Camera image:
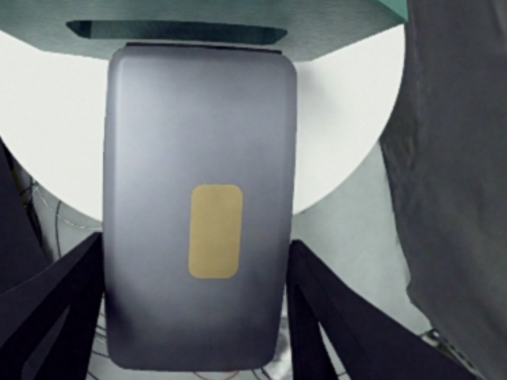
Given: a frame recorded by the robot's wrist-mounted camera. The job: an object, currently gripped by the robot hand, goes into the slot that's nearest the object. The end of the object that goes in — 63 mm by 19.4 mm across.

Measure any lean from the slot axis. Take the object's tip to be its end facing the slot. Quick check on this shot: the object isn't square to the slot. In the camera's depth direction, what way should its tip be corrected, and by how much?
Toward the camera, 4°
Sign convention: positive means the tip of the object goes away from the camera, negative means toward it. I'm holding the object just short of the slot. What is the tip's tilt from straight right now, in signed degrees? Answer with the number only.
4
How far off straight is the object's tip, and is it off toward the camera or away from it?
4°, away from the camera
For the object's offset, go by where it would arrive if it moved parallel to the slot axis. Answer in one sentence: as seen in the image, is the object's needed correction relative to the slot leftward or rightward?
Its needed correction is leftward.
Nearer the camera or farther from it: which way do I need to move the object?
Nearer the camera.
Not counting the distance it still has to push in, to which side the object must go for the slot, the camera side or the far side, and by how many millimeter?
To the camera side, 10.1 mm.
